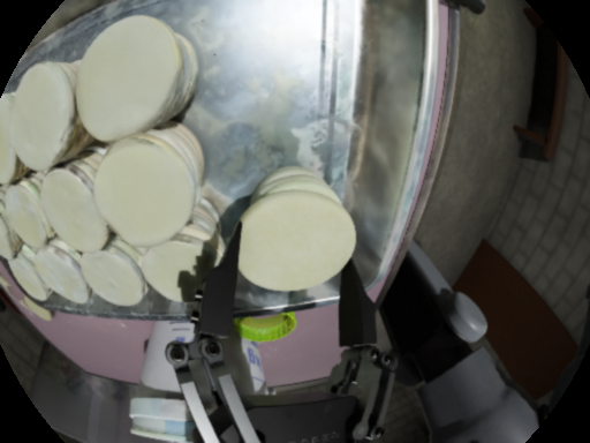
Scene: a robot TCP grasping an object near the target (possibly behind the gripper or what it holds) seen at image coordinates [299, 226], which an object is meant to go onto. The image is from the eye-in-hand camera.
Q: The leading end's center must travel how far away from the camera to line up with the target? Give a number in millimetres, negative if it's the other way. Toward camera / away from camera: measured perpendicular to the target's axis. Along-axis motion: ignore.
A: 15.9

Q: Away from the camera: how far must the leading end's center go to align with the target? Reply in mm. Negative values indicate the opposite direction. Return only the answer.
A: 15.9

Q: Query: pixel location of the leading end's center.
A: (295, 242)

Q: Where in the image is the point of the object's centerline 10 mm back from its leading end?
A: (298, 253)

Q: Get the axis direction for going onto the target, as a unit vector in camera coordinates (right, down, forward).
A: [-0.21, -0.53, 0.82]

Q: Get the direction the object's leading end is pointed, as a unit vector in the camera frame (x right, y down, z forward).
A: [-0.20, -0.54, 0.82]

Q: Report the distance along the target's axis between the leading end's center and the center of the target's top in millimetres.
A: 35.2 mm

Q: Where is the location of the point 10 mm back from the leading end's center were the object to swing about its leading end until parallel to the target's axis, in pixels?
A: (298, 253)

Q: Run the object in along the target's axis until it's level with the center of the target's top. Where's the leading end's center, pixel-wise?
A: (285, 214)
